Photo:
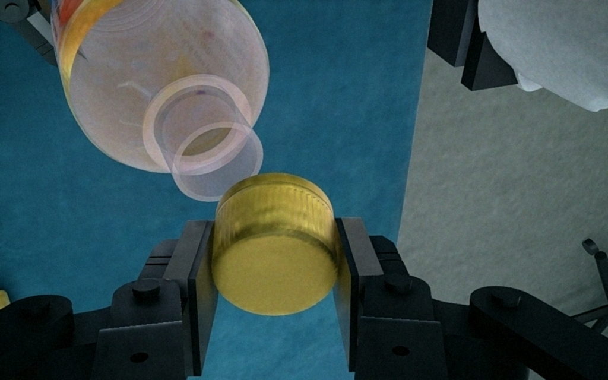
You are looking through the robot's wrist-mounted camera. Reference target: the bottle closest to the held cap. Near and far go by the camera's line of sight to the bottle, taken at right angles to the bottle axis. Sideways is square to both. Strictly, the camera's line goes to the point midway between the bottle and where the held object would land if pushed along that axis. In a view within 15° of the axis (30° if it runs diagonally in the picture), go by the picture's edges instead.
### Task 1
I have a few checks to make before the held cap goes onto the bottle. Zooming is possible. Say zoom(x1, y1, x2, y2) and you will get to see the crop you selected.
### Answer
zoom(120, 80, 390, 350)
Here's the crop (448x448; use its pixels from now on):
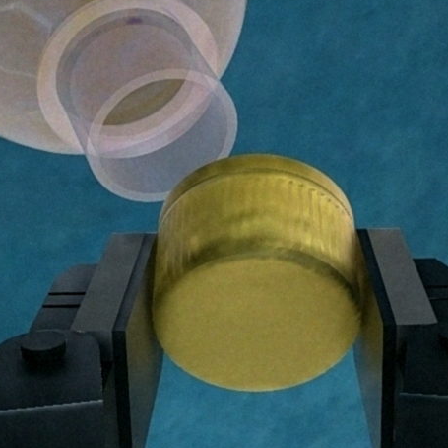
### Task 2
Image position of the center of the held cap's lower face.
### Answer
(256, 232)
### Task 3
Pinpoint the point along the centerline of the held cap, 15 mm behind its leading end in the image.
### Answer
(257, 300)
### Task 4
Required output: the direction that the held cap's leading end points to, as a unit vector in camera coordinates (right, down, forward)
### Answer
[-0.04, -0.62, 0.78]
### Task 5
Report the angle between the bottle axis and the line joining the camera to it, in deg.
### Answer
37
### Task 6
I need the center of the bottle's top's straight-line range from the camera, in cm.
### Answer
16.9 cm
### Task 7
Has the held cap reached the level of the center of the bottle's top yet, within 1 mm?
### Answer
no
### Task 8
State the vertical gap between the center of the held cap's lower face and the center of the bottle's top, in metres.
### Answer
0.0182
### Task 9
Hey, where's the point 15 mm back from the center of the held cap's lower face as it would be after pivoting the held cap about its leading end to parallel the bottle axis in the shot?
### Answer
(293, 293)
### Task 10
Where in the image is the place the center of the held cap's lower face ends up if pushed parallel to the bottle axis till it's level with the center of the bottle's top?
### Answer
(218, 167)
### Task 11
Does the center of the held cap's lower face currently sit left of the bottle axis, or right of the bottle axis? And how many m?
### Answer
0.0053 m right
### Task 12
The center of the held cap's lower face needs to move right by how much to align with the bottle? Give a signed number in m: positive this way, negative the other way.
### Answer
-0.0053
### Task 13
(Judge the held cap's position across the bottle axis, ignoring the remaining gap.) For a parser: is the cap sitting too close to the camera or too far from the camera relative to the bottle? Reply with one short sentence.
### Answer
It is too far from the camera.
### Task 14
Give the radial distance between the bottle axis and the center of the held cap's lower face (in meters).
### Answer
0.0122
